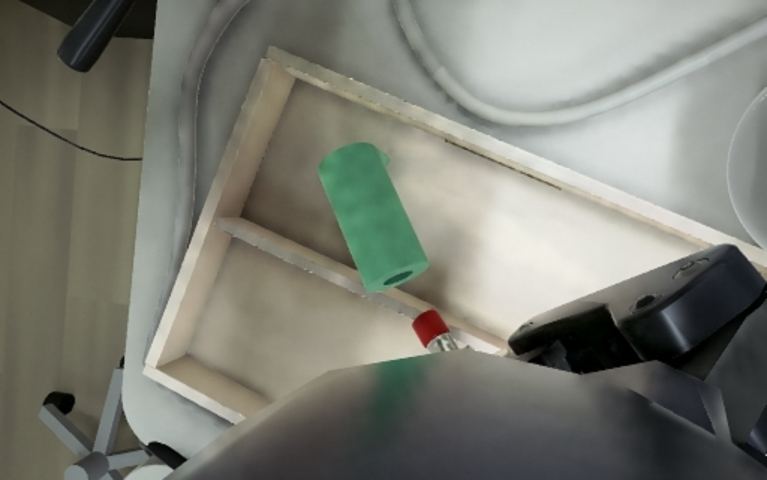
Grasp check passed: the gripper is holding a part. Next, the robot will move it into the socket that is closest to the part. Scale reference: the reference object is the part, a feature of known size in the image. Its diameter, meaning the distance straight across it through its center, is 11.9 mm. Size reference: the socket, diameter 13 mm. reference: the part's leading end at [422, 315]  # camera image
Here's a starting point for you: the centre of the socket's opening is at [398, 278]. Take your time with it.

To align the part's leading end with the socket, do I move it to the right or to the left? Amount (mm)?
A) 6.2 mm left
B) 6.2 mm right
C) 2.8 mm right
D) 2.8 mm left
D

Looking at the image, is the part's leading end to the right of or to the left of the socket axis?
right

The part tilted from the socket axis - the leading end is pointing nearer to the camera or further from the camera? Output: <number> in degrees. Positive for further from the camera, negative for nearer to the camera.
14

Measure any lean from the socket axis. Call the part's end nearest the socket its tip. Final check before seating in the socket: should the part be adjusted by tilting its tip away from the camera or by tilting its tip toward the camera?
It should be adjusted by tilting its tip 14° toward the camera.

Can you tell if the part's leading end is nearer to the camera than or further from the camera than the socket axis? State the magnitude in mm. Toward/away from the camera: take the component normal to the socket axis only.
Unclear from this view: somewhere between 8.0 mm nearer and 4.0 mm further. I'd look again from closer, or from another side.

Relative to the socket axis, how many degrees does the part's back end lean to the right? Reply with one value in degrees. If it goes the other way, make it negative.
8

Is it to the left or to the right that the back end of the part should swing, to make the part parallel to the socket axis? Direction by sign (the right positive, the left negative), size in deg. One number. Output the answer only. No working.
-8
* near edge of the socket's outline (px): [396, 274]
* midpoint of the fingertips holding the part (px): [465, 379]
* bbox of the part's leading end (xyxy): [409, 306, 435, 325]
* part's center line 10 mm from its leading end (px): [436, 337]
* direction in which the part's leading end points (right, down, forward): [-0.47, -0.72, 0.52]
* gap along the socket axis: 17.6 mm
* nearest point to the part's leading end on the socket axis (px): [416, 318]
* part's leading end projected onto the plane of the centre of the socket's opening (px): [404, 275]
